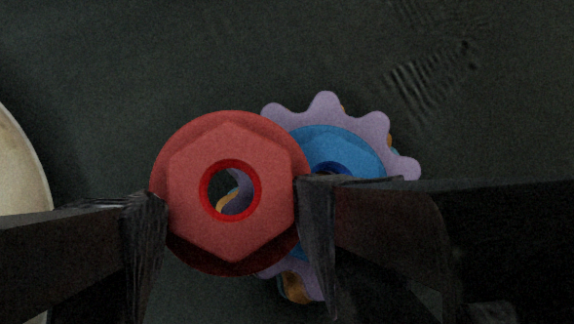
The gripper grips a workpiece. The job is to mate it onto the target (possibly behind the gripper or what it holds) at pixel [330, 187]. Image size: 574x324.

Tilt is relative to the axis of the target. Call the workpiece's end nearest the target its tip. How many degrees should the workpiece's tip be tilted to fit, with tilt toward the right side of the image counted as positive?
-3°
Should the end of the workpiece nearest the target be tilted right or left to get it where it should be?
left
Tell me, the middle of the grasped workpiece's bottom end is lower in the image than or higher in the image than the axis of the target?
Lower
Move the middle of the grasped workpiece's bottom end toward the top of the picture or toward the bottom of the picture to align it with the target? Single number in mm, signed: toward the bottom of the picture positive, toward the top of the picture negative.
-3
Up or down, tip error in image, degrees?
Up 4°
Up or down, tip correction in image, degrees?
Down 4°
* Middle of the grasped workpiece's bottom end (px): [231, 192]
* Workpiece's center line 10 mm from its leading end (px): [230, 190]
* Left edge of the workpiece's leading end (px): [149, 191]
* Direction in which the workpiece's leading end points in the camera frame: [-0.03, 0.17, 0.98]
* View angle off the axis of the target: 12°
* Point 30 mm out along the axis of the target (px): [357, 172]
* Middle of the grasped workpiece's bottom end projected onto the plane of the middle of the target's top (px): [228, 197]
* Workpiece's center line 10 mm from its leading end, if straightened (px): [233, 187]
